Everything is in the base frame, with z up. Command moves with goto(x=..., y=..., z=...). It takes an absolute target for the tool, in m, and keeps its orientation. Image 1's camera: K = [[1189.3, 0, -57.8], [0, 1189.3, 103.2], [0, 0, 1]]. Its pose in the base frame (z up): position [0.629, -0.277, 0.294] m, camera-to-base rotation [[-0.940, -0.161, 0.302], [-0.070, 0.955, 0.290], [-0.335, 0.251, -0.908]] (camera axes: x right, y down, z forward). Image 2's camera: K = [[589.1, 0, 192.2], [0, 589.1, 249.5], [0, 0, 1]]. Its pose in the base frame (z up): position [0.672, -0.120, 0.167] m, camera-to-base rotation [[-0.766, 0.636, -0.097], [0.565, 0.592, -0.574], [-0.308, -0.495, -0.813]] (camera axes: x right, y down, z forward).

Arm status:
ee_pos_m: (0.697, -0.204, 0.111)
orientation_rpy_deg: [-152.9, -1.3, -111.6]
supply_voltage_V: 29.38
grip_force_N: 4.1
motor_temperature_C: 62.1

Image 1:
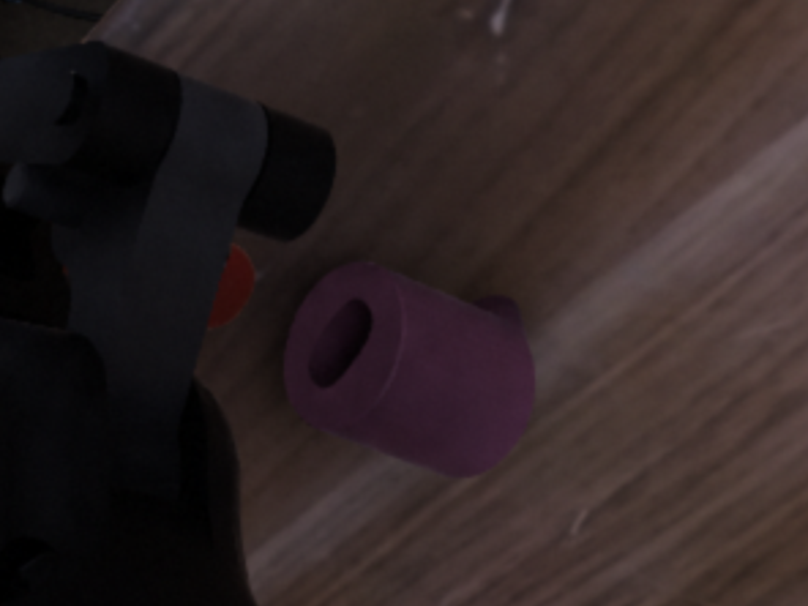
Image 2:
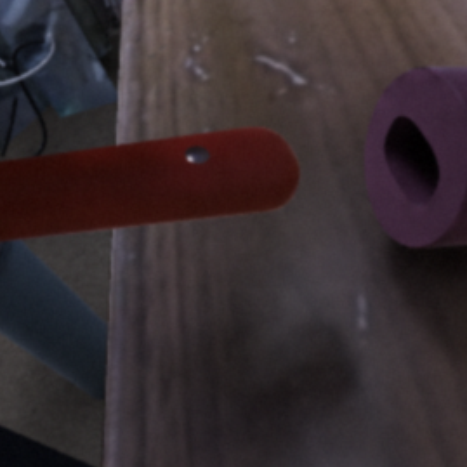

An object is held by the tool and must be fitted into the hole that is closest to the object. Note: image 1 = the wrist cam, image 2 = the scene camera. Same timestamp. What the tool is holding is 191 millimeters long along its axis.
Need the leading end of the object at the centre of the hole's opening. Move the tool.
goto(x=0.678, y=-0.194, z=0.102)
